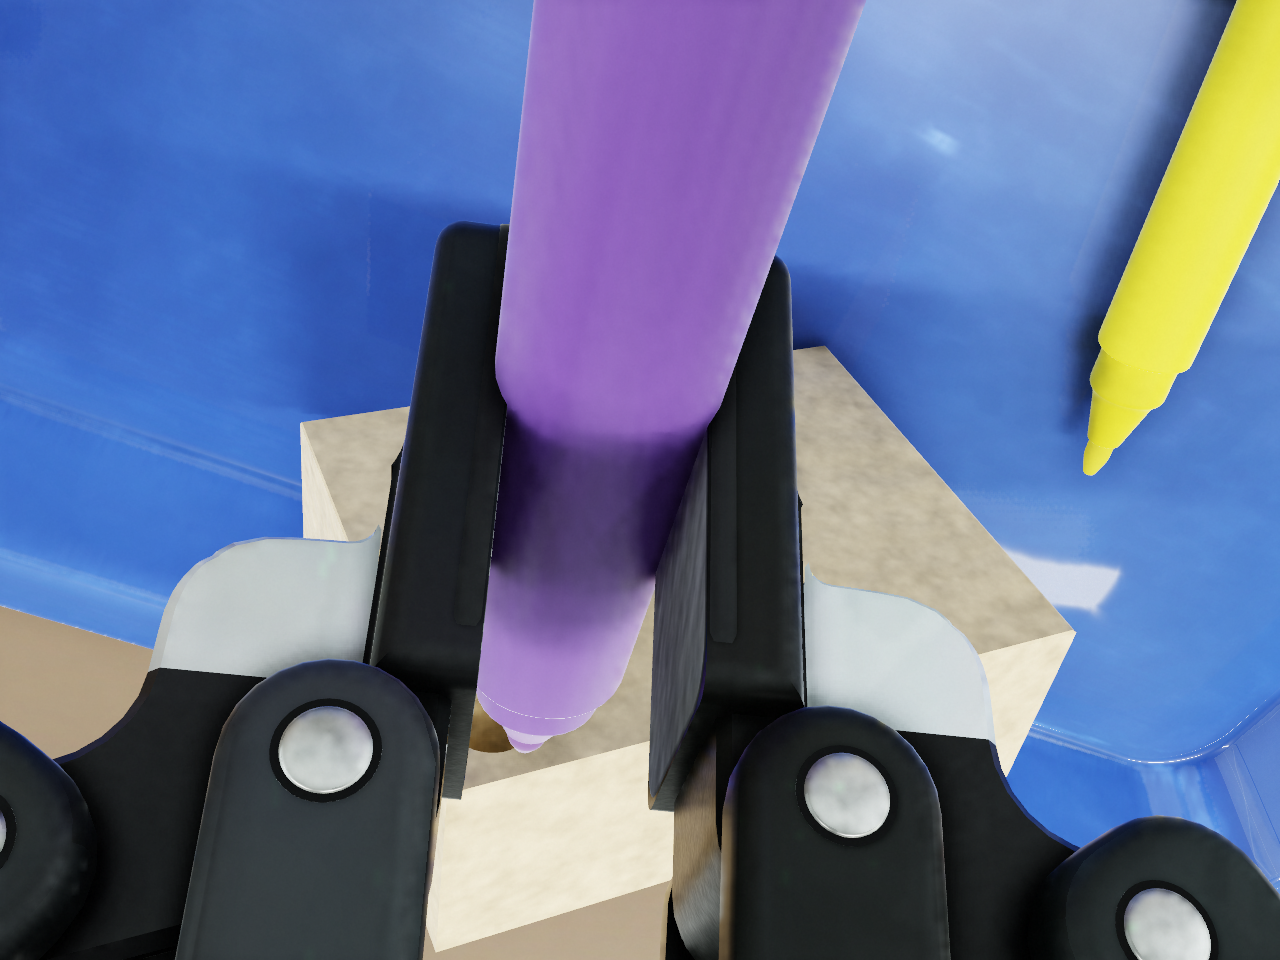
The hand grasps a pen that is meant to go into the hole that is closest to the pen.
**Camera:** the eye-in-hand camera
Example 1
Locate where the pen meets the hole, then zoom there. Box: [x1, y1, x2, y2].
[270, 500, 640, 870]
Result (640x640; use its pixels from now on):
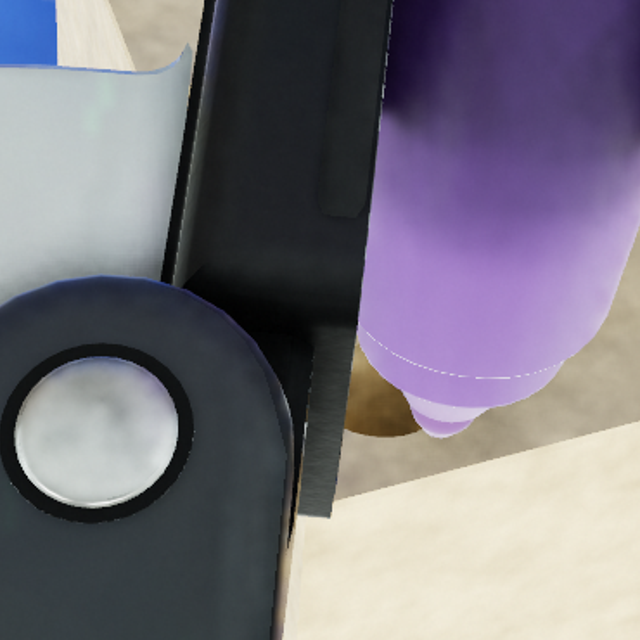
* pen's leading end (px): (438, 426)
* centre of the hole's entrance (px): (380, 389)
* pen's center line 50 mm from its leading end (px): (522, 59)
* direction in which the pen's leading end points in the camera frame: [-0.15, 0.52, 0.84]
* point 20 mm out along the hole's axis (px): (401, 185)
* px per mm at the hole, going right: 14.6
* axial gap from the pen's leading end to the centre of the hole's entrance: 0.0046 m
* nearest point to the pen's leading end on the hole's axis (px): (385, 345)
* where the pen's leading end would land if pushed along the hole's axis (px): (433, 470)

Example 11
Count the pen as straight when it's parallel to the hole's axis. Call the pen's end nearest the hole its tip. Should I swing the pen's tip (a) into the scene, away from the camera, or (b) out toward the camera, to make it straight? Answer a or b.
b

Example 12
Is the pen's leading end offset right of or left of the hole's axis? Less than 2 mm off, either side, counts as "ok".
right

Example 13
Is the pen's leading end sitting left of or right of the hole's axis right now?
right

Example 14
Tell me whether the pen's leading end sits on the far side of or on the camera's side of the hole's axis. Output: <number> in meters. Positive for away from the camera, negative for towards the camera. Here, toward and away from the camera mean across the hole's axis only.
-0.0065

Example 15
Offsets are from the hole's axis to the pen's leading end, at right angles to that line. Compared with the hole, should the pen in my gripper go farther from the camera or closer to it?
It should go farther from the camera.
